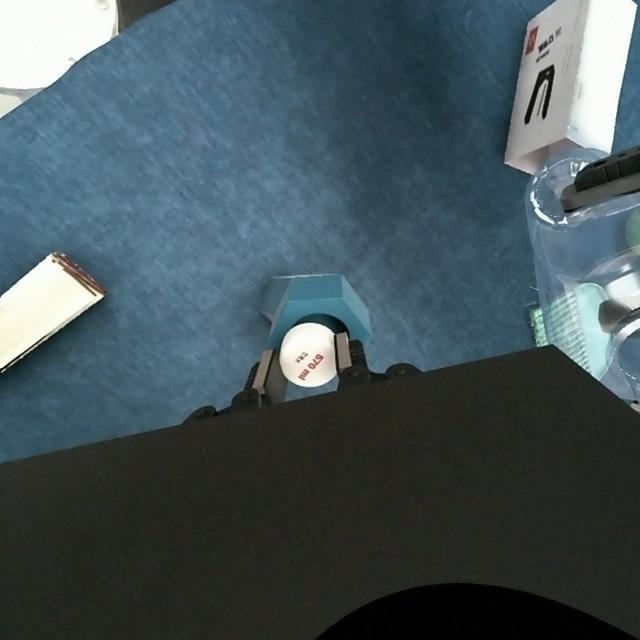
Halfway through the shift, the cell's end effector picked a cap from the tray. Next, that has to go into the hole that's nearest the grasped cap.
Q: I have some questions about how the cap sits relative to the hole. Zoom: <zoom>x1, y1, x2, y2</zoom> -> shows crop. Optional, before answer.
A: <zoom>250, 280, 370, 400</zoom>
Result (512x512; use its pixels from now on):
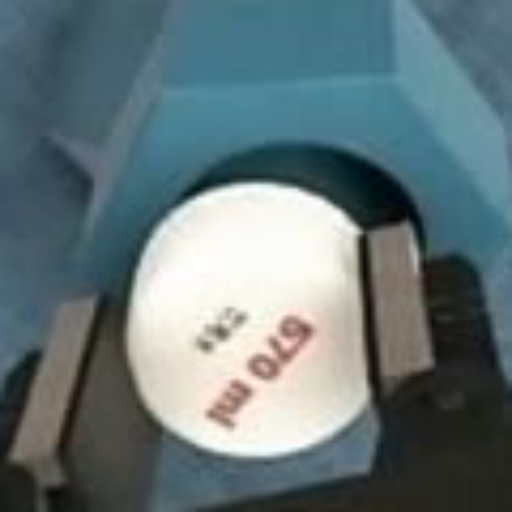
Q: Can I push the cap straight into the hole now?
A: No. Swing the cap's tail end 8° away from the camera, pivoting on its leading end. Move the cap 5 mm right and 4 mm toward the camera. Then guide it straight in.
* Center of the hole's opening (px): (296, 250)
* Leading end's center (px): (259, 288)
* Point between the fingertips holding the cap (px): (254, 352)
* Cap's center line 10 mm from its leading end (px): (256, 328)
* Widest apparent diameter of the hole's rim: 260 px
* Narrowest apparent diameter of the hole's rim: 205 px
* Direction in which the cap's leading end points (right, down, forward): [0.01, -0.45, 0.89]
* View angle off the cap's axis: 31°
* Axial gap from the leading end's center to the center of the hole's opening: 3 mm
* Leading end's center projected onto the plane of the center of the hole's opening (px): (260, 274)
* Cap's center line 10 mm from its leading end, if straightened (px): (255, 337)
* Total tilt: 8°
